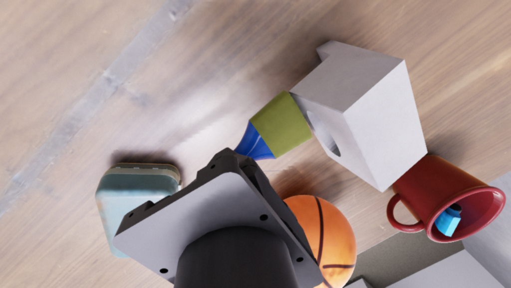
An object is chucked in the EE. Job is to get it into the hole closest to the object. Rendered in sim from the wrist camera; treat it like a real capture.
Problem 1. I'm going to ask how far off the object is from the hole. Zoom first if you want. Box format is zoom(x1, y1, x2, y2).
zoom(180, 20, 360, 200)
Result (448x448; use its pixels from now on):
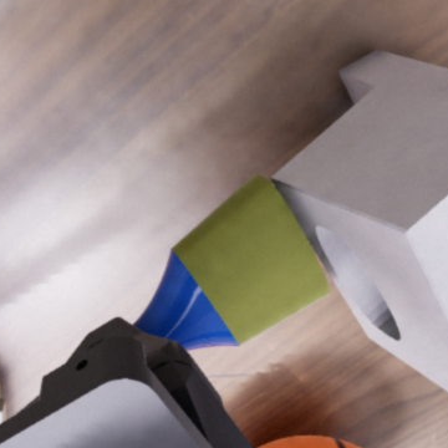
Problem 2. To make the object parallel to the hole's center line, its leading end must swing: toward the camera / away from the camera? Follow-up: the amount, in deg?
0.0 deg
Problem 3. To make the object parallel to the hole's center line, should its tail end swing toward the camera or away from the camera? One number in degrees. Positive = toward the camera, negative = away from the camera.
0.0
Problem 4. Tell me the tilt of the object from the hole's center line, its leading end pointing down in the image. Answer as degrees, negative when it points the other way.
4.7
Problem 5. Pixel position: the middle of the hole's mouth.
(359, 286)
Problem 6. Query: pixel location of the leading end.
(293, 237)
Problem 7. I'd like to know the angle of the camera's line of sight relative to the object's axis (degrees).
76.7
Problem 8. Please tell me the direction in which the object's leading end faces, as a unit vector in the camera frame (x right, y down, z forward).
[0.81, -0.59, 0.01]
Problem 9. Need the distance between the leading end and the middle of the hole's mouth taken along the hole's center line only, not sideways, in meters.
0.005
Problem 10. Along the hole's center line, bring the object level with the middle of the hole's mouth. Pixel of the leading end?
(303, 228)
